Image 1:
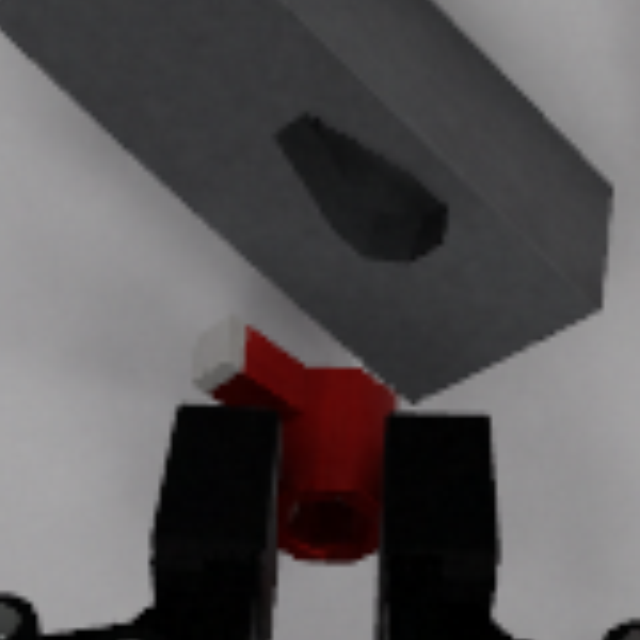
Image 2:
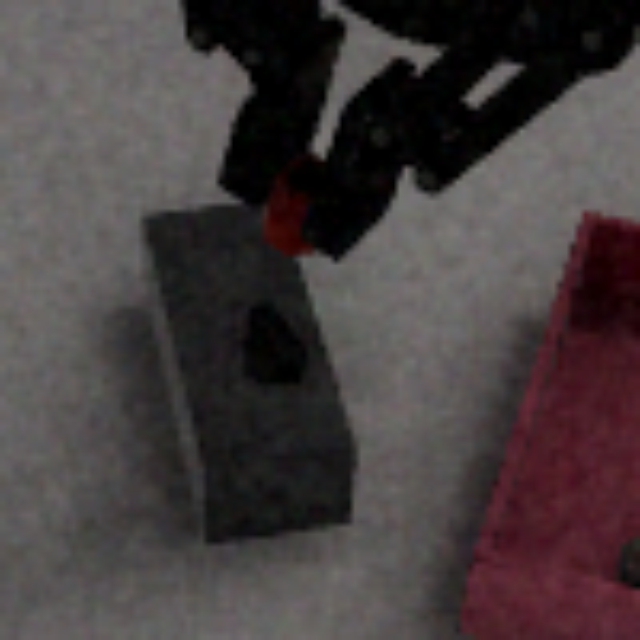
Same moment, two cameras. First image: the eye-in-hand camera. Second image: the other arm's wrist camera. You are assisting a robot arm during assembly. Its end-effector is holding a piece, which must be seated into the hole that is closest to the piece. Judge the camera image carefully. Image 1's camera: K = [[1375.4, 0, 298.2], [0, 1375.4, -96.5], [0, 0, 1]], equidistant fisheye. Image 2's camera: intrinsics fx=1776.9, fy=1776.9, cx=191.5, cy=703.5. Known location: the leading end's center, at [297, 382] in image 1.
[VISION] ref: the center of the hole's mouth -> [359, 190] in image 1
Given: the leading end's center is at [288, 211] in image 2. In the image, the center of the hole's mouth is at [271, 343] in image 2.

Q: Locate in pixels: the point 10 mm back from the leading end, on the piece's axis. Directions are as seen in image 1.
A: [290, 464]

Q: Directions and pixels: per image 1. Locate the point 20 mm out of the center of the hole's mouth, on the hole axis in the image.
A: [319, 310]

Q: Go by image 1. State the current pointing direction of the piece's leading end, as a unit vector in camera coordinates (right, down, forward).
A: [0.06, -0.47, 0.88]

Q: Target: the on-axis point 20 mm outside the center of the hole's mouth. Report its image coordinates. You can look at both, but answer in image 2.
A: [273, 271]

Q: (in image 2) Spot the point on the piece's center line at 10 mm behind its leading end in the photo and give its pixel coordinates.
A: [298, 174]

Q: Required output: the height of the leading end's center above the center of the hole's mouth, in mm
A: 33.2

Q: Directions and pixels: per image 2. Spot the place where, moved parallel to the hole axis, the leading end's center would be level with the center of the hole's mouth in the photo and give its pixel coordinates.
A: [283, 336]

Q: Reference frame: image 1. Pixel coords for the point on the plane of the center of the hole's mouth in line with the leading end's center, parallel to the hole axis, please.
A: [368, 170]

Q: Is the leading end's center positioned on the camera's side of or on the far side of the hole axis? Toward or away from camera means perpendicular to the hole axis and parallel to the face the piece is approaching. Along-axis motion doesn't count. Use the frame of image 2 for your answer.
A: Far side

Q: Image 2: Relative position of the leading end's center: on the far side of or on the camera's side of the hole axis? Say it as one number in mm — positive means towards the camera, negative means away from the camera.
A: -2.2

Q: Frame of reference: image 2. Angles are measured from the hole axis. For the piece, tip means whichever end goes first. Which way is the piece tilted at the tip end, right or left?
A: Left

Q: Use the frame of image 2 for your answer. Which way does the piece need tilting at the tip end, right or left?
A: Right

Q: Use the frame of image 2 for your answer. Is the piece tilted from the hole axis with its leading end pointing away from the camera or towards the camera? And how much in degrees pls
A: 6° away

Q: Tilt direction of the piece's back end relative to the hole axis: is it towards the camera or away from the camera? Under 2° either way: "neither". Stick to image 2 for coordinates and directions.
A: Towards

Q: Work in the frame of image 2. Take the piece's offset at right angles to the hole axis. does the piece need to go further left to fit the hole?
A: yes

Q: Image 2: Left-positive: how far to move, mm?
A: 2.5 mm
